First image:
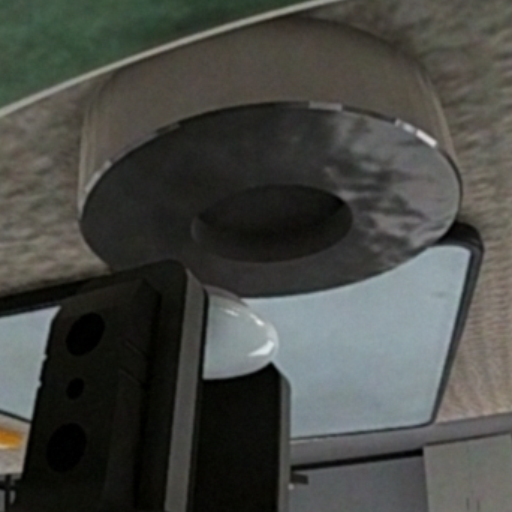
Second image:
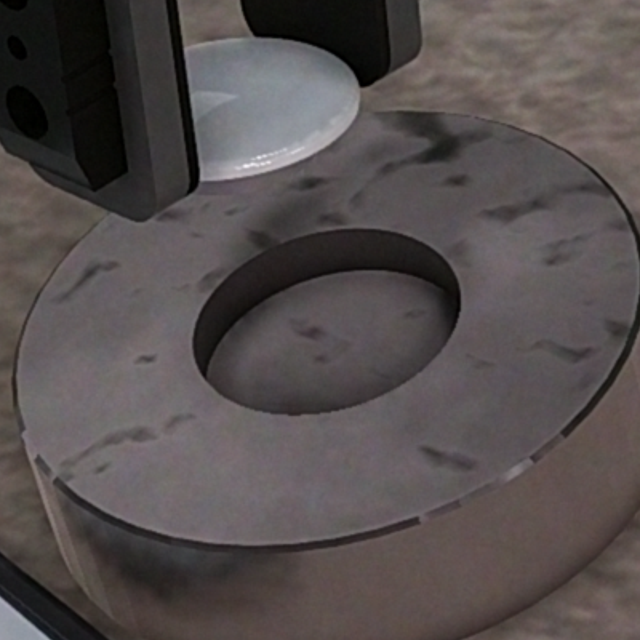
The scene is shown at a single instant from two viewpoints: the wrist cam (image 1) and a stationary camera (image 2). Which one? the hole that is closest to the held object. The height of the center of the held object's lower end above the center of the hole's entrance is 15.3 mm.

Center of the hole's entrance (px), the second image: (326, 320)
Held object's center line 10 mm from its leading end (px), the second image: (221, 73)
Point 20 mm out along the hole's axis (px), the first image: (281, 328)
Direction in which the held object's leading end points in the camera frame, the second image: [0.12, 0.86, 0.49]
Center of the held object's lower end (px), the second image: (233, 152)
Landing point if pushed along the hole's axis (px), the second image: (263, 254)
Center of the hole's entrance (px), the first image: (272, 227)
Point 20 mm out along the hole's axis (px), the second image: (287, 184)

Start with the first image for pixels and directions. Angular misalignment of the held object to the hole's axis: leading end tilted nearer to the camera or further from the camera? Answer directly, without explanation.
Further

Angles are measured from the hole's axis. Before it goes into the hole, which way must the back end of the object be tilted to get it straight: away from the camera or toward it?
The back end must be tilted 9° away from the camera.

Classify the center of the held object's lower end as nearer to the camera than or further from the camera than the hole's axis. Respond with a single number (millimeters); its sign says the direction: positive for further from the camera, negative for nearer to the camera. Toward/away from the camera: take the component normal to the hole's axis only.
1.5

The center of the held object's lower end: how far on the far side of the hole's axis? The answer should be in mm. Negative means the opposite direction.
1.5

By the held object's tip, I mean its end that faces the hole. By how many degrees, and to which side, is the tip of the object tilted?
8° to the right

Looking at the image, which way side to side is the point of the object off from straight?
Right
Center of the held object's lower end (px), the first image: (197, 311)
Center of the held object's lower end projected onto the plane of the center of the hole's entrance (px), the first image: (194, 236)
